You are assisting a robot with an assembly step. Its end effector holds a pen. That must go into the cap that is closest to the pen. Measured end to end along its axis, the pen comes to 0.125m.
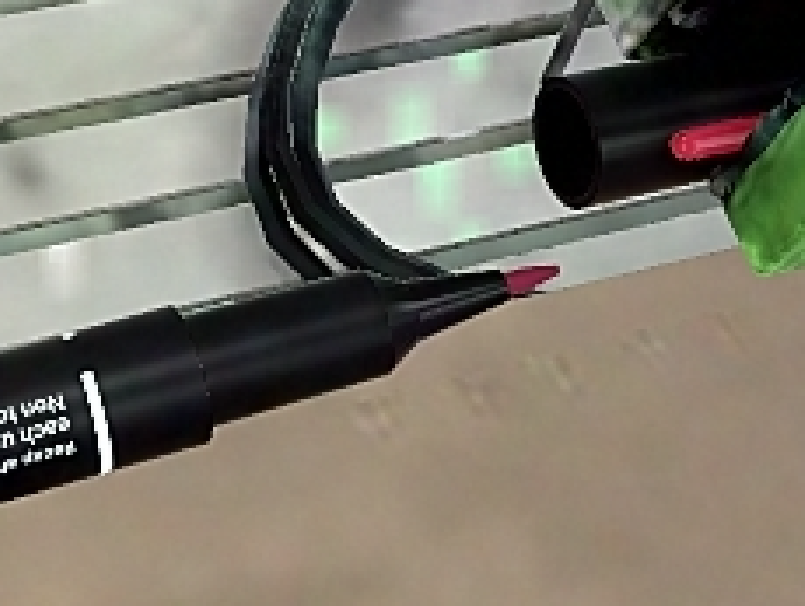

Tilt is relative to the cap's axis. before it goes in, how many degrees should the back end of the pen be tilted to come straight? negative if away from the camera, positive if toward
+5.0°
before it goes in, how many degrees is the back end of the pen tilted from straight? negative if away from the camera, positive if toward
-5.0°
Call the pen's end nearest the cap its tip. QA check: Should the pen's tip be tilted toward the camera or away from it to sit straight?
The tip should be tilted 5.0° away from the camera.
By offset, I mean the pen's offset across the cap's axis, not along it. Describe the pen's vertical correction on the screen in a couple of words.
Move it up
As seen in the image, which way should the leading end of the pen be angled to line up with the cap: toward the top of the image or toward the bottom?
bottom
